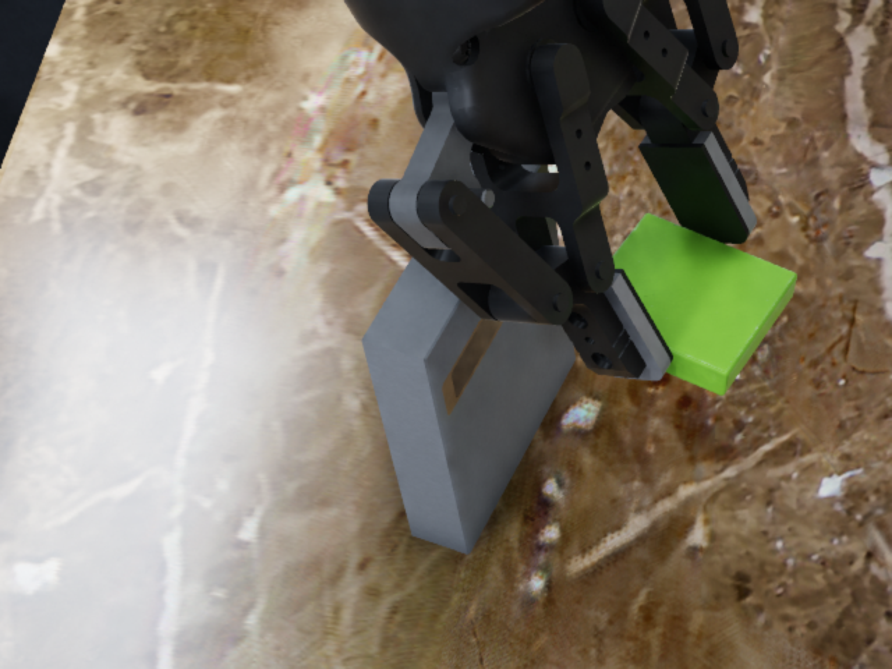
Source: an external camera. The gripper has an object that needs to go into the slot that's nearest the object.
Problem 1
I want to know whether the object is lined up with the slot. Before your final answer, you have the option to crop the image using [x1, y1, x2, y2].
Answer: [340, 0, 850, 510]
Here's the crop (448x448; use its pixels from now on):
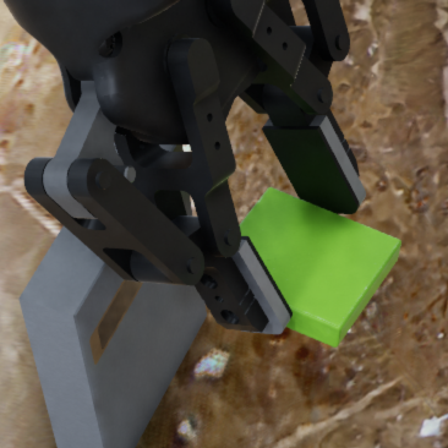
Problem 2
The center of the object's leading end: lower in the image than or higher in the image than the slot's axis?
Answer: higher
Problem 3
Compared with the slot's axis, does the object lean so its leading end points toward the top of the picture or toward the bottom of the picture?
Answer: up
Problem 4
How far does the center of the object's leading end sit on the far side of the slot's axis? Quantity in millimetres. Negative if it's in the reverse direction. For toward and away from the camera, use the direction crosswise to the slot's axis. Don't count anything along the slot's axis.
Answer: +12.7
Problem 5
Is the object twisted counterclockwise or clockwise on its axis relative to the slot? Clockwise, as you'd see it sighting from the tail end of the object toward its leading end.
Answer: clockwise
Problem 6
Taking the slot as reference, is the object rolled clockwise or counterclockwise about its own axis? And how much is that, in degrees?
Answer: 10° clockwise
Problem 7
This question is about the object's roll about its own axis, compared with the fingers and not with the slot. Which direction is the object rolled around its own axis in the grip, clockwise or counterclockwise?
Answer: clockwise
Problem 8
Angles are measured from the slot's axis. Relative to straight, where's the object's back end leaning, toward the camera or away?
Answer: It's leaning away from the camera.
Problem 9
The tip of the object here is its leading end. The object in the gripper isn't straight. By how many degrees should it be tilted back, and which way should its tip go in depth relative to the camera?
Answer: 3°, tip away from the camera
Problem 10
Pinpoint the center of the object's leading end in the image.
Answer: [234, 237]
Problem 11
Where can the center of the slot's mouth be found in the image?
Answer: [133, 281]
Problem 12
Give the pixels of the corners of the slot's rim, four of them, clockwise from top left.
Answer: [164, 213], [167, 236], [102, 351], [97, 328]
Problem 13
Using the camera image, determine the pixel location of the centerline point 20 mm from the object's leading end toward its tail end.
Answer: [289, 260]
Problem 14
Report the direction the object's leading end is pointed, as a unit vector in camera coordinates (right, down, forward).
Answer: [-0.87, -0.39, 0.32]
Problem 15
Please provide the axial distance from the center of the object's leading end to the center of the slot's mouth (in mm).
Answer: 24.9
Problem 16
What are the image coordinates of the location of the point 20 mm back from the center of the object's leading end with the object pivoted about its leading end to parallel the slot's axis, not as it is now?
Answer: [291, 253]
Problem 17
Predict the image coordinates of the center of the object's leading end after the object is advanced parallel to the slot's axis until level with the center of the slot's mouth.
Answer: [166, 217]
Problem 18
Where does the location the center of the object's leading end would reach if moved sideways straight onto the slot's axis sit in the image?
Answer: [203, 302]
